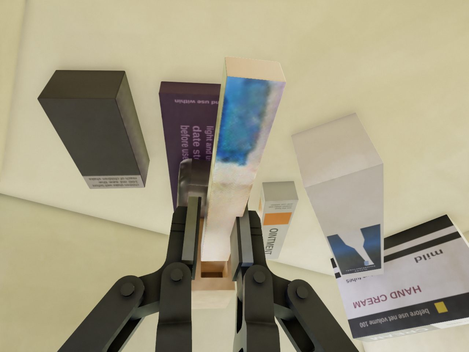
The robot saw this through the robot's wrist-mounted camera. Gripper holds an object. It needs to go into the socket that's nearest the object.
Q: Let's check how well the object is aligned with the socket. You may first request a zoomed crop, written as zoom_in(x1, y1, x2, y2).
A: zoom_in(170, 190, 270, 290)
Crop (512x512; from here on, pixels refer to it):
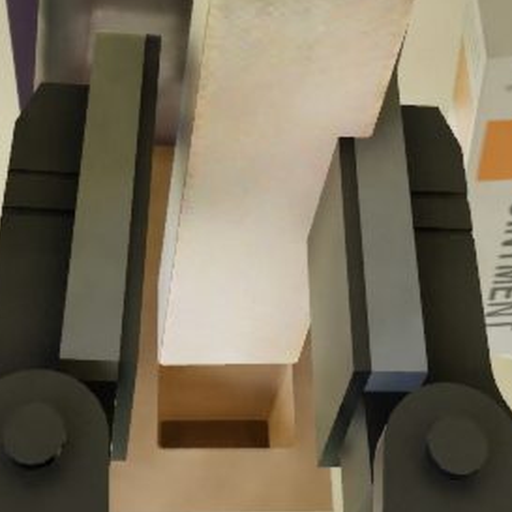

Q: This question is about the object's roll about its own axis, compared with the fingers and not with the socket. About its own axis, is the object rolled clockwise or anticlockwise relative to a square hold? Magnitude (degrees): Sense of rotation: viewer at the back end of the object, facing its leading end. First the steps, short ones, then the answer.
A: Across its leading end, its midline runs from (158, 322) to (295, 321)
Square in the fingers, that would run from (158, 319) to (295, 324)
So it's rolled about 3° anticlockwise
So: 3° anticlockwise

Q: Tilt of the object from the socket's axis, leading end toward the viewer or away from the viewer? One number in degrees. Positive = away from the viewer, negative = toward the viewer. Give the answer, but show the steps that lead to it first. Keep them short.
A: Leading end at (227, 321)
50 mm back along its center line: (274, 117)
If it were straight, that would be at (280, 121)
The difference has a component of 2.1 px away from the viewer
At about 8.2 px/mm, that's 2.1 / 8.2 = 0.3 mm
Its back end leans asin(0.3 / 50) = 0° that way
So: 0

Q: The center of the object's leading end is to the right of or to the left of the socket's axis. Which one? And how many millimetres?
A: 2.7 mm left

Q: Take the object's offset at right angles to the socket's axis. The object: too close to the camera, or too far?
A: Too far

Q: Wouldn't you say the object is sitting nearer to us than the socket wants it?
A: No

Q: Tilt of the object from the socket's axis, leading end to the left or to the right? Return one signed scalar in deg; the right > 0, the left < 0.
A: +1
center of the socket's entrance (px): (226, 401)
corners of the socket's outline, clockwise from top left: (158, 356), (291, 356), (295, 448), (157, 449)
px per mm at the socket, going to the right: 7.2
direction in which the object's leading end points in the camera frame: [-0.15, 0.64, 0.76]
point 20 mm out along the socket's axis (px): (243, 342)
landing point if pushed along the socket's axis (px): (214, 371)
